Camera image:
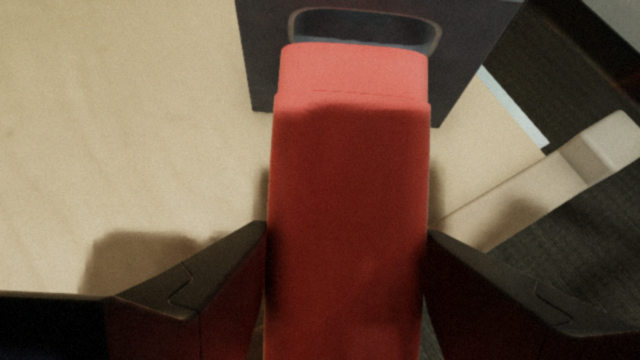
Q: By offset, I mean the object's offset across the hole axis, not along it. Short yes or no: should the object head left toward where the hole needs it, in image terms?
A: No
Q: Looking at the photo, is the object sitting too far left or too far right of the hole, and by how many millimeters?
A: Too far left, 2.6 mm
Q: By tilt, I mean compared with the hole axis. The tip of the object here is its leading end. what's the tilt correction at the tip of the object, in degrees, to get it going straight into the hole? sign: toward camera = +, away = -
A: -12°
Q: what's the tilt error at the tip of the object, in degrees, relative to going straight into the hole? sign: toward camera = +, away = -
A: +12°
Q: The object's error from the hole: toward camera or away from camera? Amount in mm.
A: Toward camera, 6.1 mm.
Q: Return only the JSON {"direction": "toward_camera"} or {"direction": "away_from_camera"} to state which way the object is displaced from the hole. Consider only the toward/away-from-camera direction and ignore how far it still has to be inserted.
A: {"direction": "toward_camera"}
